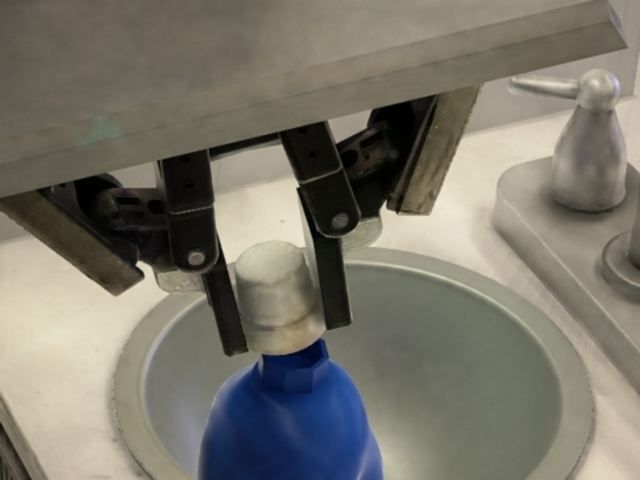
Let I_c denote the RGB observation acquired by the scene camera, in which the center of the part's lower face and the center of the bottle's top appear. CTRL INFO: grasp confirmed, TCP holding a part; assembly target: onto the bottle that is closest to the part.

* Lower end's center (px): (283, 327)
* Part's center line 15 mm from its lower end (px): (274, 285)
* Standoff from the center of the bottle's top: 8.1 mm
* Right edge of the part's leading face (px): (328, 322)
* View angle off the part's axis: 51°
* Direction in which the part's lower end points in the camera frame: [0.15, 0.78, 0.60]
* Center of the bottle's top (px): (293, 350)
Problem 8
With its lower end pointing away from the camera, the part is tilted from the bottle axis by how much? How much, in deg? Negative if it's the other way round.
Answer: 2
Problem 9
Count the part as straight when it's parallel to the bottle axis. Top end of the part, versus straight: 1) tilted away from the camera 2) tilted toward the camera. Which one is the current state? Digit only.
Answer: 2
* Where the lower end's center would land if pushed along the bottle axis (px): (282, 350)
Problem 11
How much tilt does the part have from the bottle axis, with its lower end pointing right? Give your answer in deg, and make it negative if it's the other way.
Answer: 11
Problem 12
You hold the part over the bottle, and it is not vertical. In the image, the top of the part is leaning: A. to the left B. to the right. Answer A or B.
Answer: A
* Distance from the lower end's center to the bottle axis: 3.2 mm
